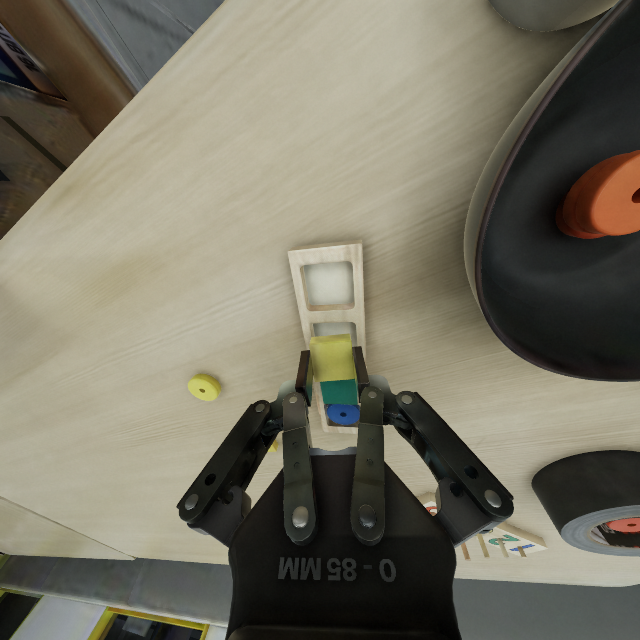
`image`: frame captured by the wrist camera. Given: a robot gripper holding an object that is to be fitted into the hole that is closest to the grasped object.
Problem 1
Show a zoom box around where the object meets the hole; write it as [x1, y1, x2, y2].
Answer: [270, 280, 370, 380]
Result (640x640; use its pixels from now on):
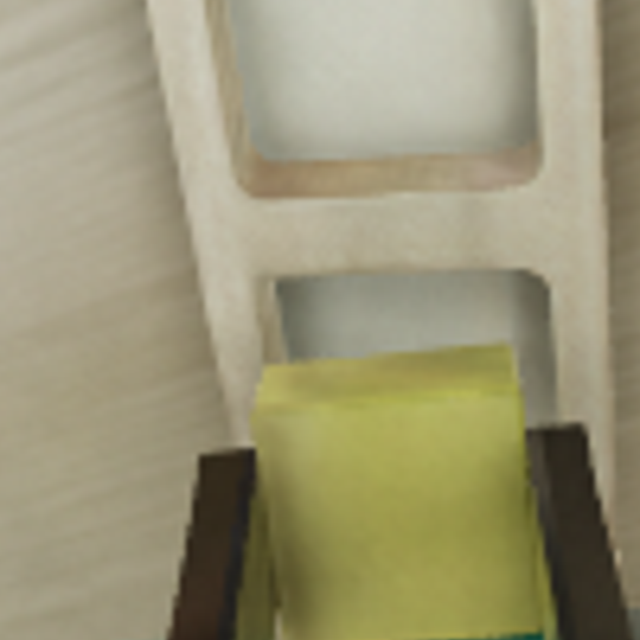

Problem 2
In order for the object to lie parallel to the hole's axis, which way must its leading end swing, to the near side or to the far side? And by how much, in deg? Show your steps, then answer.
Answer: Leading end at (400, 467)
10 mm back along its center line: (399, 501)
If it were straight, that would be at (393, 518)
The difference has a component of 15.8 px to the near side
At about 6.25 px/mm, that's 15.8 / 6.25 = 2.5 mm
Its back end leans asin(2.5 / 10) = 14° that way, so its leading end points to the far side
Answer: 14° to the near side

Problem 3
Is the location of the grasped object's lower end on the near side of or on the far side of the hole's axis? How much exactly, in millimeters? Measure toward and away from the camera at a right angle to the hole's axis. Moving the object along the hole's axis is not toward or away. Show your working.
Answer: Leading end at (400, 467), hole at (412, 394)
Gap along the axis ≈ 15.4 mm
Pushed straight in, it lands at (409, 397)
Its miss has a component of 2.6 px to the far side
Scale that way ≈ 5.85 px/mm
Offset = 2.6 / 5.85 = 0.4 mm
Answer: 0.4 mm to the far side

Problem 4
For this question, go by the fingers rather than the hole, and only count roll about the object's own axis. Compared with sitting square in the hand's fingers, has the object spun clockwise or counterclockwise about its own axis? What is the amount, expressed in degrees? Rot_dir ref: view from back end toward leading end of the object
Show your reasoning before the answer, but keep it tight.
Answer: Across its leading end, its midline runs from (279, 478) to (523, 455)
Square in the fingers, that would run from (279, 476) to (523, 457)
So it's rolled about 1° counterclockwise
Answer: 1° counterclockwise

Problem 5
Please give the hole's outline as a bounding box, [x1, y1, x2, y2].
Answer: [250, 267, 564, 505]

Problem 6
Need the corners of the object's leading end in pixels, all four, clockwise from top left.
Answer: (262, 363), (512, 338), (534, 568), (295, 588)

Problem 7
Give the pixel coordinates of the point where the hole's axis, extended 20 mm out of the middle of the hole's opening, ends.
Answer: (400, 487)

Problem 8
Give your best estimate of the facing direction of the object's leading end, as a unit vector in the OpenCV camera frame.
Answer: [0.06, -0.28, 0.96]

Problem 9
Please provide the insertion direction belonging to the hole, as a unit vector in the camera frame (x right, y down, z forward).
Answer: [0.13, -0.50, 0.85]

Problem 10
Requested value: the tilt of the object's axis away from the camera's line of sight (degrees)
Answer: 25
